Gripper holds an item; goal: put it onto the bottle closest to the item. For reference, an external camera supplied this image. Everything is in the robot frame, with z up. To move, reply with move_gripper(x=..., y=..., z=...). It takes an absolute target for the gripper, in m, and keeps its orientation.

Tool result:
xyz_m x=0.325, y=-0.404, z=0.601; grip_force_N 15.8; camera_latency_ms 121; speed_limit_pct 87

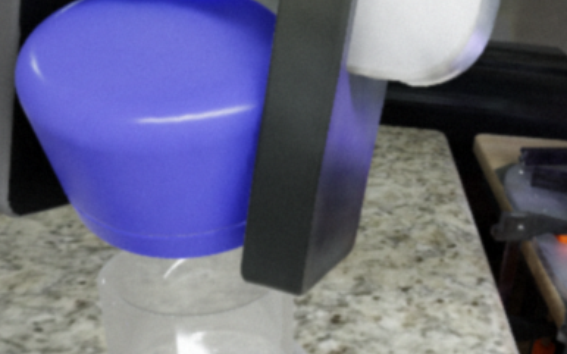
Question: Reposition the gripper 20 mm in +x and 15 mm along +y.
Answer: move_gripper(x=0.345, y=-0.389, z=0.601)
